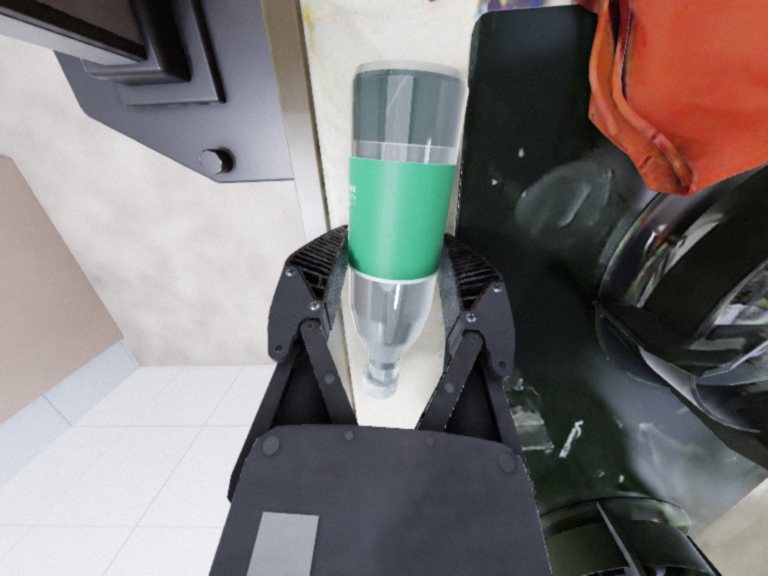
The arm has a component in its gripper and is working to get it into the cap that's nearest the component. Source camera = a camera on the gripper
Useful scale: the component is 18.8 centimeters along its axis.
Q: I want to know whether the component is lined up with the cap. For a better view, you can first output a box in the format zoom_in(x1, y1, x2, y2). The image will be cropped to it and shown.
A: zoom_in(280, 280, 430, 430)
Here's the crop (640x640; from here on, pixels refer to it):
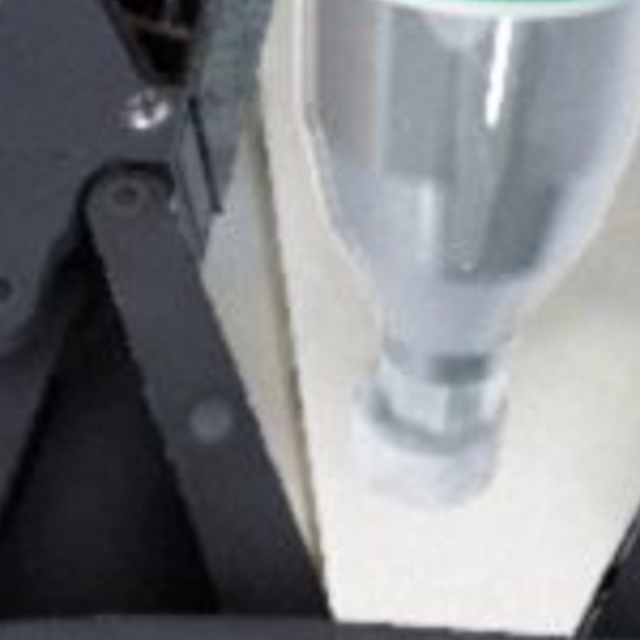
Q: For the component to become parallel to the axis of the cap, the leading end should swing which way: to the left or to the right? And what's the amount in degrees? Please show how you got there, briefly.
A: Leading end at [442, 384]
50 mm back along its center line: [462, 166]
If it were straight, that would be at [464, 166]
The difference has a component of 2.1 px to the left
At about 5.96 px/mm, that's 2.1 / 5.96 = 0.4 mm
Its rear end leans asin(0.4 / 50) = 0° that way
Final answer: 0°
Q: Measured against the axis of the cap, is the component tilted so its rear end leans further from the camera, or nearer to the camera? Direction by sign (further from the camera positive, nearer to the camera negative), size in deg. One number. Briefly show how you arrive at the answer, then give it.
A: If it were straight, the component would be seen about 45° from end-on
It's seen about 45° from end-on
Its rear end leans 45 - 45 = 0°
Final answer: 0
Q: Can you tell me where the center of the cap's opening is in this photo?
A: [431, 395]
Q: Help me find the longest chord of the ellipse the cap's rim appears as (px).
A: 131 px
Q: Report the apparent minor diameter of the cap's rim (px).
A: 98 px
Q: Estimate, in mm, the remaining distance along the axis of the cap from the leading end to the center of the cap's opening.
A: 2.8 mm
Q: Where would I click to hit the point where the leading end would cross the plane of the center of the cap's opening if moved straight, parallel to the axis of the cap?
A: [441, 395]
